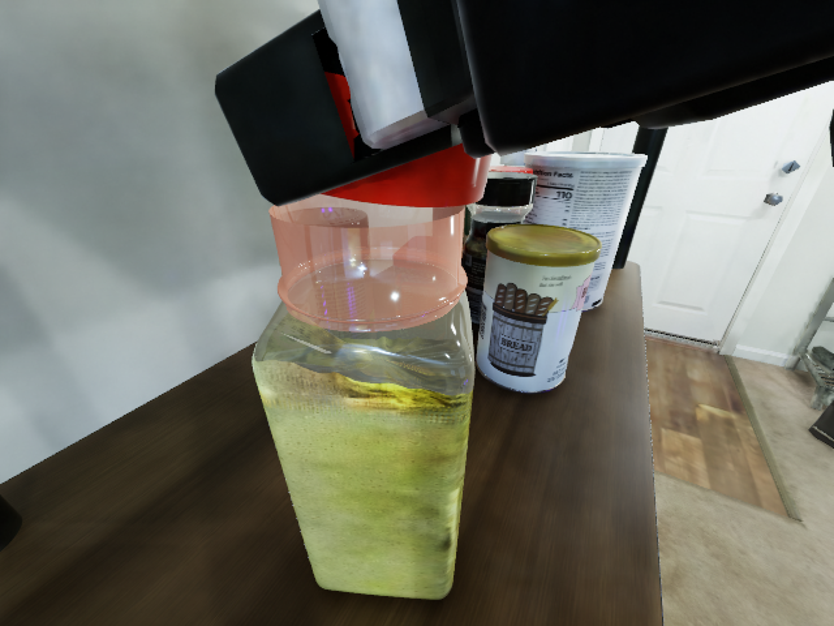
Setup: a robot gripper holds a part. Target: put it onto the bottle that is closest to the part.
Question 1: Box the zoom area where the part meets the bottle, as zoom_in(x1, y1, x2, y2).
zoom_in(140, 60, 520, 440)
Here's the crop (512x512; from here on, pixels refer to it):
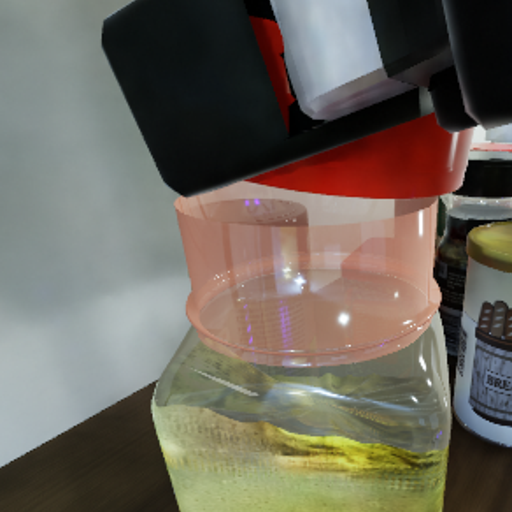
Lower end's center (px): [320, 158]
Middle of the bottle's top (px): [316, 286]
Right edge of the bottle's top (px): [438, 280]
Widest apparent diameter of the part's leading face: 300 px
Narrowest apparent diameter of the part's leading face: 58 px
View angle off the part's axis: 80°
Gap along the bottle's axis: 24 mm
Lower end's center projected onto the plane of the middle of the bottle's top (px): [327, 278]
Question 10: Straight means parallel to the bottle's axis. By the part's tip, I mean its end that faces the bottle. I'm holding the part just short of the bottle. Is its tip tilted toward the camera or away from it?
Away from the camera.
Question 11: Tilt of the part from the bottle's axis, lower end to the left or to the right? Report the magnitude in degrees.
Left, 8°
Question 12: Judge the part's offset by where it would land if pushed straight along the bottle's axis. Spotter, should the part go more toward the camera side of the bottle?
Yes
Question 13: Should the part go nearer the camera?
Yes
